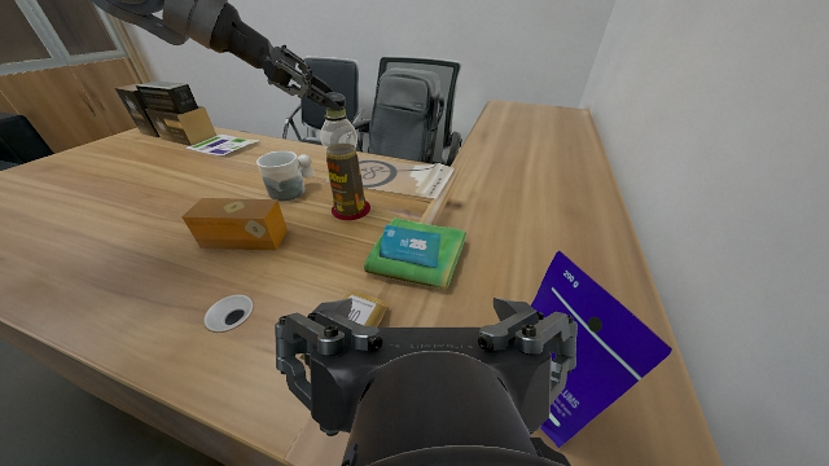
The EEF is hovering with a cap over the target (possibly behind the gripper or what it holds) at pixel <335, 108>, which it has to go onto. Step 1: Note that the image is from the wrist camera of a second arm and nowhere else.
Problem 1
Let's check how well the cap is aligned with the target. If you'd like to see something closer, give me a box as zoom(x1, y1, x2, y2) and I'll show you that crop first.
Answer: zoom(280, 20, 410, 150)
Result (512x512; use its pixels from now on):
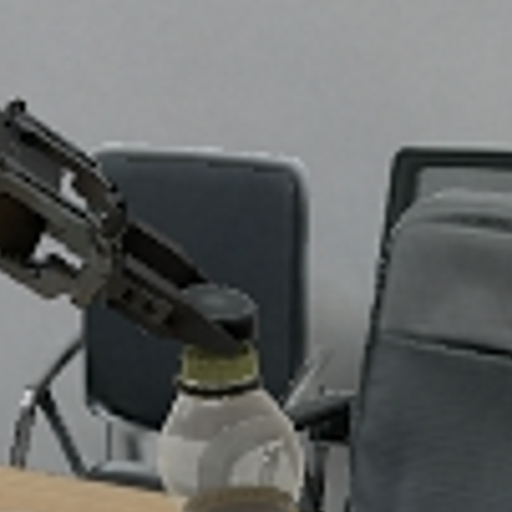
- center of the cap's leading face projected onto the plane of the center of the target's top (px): (218, 350)

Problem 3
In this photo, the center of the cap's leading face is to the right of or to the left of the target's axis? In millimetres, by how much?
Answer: Unclear from this view: probably between 7.0 mm left and 3.0 mm right. A closer look or another angle would help.
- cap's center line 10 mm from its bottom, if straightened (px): (211, 306)
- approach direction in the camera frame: [-0.01, 0.77, 0.63]

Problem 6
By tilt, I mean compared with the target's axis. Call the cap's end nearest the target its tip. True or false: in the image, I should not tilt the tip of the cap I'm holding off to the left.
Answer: True

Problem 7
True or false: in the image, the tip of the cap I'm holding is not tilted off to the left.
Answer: False
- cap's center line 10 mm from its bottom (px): (214, 307)
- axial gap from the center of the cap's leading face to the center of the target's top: 10.1 mm
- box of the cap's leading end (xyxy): [170, 310, 258, 347]
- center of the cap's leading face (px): (214, 328)
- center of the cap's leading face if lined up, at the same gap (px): (214, 328)
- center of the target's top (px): (218, 350)

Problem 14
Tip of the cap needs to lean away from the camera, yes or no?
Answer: No

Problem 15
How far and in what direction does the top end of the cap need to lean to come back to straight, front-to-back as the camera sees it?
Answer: 8° away from the camera
